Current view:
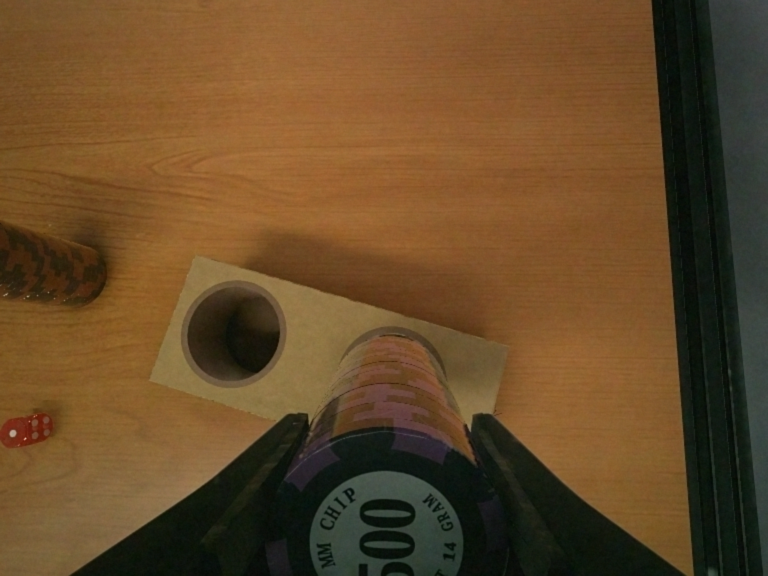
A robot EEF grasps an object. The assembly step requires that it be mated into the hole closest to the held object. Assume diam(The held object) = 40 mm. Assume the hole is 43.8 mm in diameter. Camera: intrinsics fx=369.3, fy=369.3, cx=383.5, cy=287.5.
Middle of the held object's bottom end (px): [389, 392]
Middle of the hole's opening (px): [391, 381]
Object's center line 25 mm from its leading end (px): [388, 424]
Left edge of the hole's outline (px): [342, 381]
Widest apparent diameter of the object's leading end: 114 px
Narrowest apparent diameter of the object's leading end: 110 px
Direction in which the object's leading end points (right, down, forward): [0.02, -0.08, 1.00]
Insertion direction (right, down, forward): [0.03, 0.14, 0.99]

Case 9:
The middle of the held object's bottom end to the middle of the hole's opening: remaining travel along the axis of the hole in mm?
Can't tell exactly when looking along the axis: roughly 27 to 45 mm. A look from the side would help.
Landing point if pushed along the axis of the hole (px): [391, 380]
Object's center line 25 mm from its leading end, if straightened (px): [387, 404]

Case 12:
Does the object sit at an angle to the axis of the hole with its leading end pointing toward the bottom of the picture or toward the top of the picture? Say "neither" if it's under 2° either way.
Up

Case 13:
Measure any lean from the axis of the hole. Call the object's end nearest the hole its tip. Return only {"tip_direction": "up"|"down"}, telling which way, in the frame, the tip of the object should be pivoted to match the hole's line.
{"tip_direction": "down"}

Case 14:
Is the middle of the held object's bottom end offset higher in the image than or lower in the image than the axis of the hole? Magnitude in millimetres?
Higher, 1 mm
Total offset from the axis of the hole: 1 mm
